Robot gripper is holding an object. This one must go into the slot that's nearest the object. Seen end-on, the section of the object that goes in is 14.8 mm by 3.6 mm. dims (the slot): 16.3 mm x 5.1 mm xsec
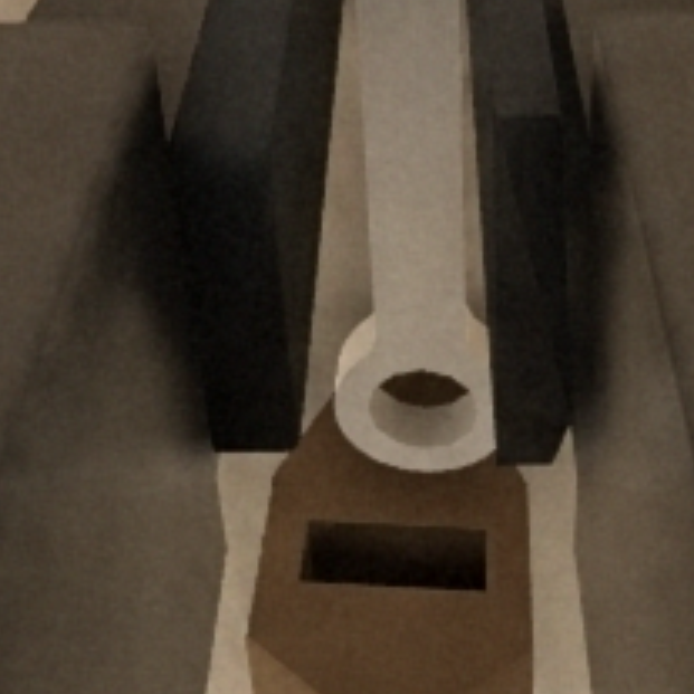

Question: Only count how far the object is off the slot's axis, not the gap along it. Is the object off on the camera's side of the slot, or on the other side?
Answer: the other side
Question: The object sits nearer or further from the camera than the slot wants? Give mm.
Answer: Further, 1.8 mm.
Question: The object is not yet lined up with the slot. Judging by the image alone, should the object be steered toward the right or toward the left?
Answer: Toward the left
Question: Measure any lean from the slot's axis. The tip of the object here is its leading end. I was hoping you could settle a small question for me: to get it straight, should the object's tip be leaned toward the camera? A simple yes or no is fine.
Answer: No
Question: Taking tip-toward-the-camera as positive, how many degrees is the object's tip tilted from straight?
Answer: 2 degrees
